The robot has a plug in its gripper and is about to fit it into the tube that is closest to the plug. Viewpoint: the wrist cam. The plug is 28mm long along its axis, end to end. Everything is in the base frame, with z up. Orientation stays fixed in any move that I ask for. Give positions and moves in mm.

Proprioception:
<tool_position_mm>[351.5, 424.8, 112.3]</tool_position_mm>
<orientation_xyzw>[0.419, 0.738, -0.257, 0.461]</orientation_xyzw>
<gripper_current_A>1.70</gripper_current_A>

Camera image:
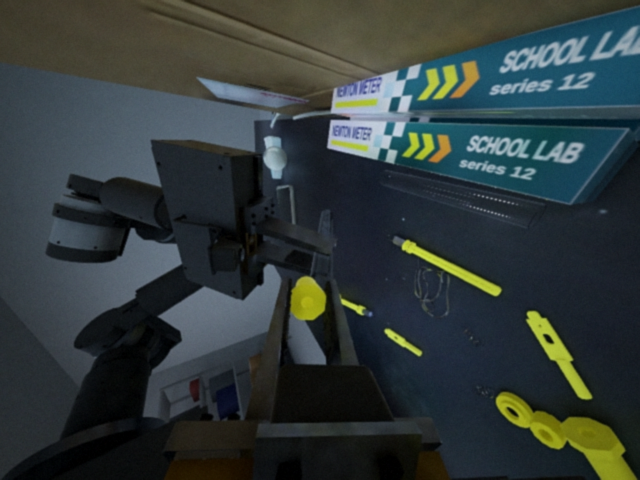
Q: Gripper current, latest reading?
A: 1.70 A
